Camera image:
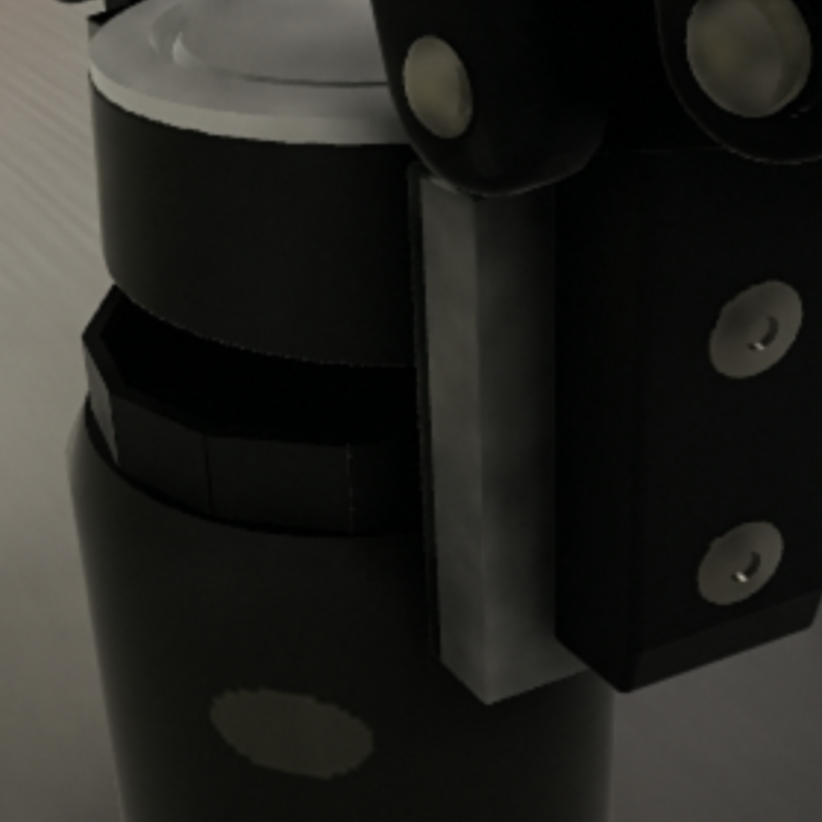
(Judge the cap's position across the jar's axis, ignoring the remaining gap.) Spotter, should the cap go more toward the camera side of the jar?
Yes

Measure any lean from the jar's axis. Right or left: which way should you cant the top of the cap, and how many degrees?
Left, 2.6 degrees

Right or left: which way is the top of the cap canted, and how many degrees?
Right, 2.6 degrees

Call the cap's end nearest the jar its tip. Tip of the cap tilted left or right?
Left

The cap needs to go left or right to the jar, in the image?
Left

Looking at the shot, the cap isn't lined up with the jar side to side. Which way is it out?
Right

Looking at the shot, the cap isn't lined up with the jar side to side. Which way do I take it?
Left
